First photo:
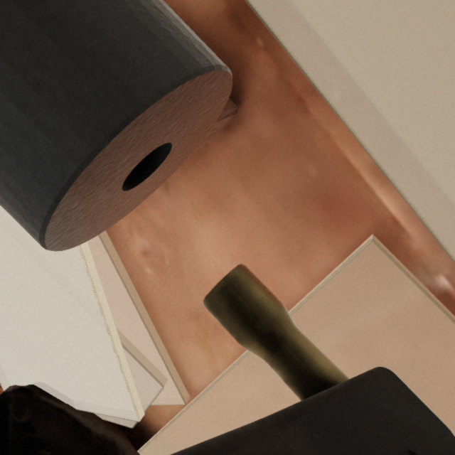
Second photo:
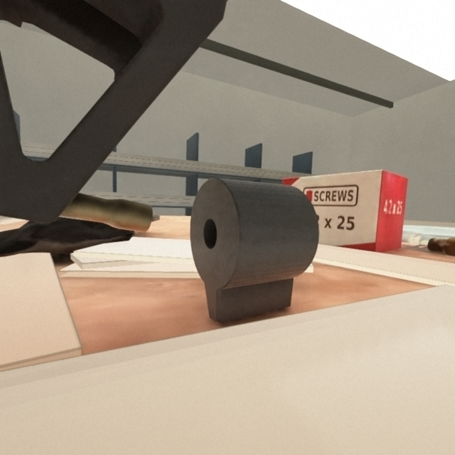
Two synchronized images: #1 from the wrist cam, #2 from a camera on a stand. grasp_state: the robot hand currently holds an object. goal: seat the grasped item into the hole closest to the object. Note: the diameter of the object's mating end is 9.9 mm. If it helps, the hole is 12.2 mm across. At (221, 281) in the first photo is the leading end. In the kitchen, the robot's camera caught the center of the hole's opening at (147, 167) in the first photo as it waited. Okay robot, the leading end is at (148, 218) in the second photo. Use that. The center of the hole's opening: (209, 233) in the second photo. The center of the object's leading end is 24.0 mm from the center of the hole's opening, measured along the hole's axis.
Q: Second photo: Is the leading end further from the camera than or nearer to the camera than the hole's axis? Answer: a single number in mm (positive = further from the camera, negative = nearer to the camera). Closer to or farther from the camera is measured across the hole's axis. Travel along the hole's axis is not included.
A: 1.2
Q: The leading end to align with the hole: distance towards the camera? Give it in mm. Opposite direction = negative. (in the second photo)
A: 1.2
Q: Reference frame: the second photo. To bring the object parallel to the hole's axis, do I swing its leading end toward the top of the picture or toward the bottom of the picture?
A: up
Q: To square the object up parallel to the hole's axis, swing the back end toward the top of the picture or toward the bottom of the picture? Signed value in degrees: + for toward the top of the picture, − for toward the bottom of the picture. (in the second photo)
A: -10
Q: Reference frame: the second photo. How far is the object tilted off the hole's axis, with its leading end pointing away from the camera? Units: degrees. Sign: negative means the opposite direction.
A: 8
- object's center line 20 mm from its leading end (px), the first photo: (306, 370)
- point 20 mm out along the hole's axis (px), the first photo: (224, 245)
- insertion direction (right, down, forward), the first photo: [-0.70, -0.71, -0.02]
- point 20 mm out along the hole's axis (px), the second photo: (160, 235)
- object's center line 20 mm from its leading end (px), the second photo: (85, 207)
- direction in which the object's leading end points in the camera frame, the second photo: [0.77, 0.15, 0.62]
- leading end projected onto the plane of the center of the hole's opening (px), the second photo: (208, 218)
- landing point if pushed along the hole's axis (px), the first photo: (123, 182)
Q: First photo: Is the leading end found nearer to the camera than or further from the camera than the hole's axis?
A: nearer
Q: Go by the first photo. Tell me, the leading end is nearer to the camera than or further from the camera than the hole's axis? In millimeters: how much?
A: nearer, 3.7 mm
